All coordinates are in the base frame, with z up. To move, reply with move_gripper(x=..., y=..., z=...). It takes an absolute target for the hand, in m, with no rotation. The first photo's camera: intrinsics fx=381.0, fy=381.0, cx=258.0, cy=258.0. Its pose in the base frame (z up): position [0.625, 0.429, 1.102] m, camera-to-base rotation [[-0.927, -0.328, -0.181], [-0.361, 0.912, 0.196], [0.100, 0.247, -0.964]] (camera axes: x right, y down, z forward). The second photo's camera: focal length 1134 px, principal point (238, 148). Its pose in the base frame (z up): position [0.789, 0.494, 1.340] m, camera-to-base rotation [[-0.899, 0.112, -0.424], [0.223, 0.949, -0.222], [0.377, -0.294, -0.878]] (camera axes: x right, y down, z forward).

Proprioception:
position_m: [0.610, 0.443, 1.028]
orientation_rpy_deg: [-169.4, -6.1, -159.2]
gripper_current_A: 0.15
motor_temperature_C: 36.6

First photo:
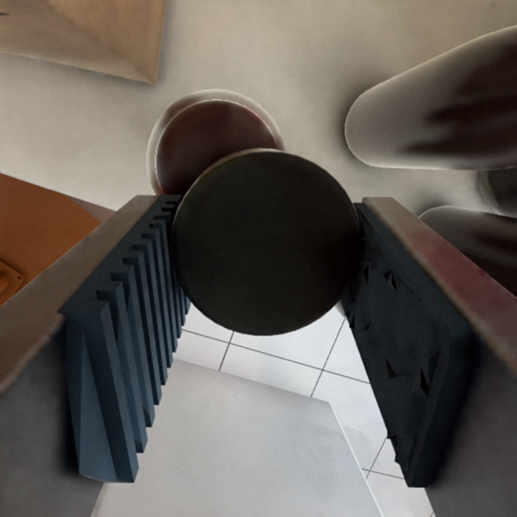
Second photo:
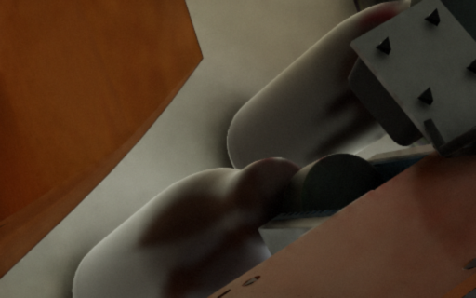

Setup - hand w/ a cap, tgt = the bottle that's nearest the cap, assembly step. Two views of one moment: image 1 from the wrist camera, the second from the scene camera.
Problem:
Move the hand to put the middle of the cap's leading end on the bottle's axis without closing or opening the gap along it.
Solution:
move_gripper(x=0.622, y=0.434, z=1.028)
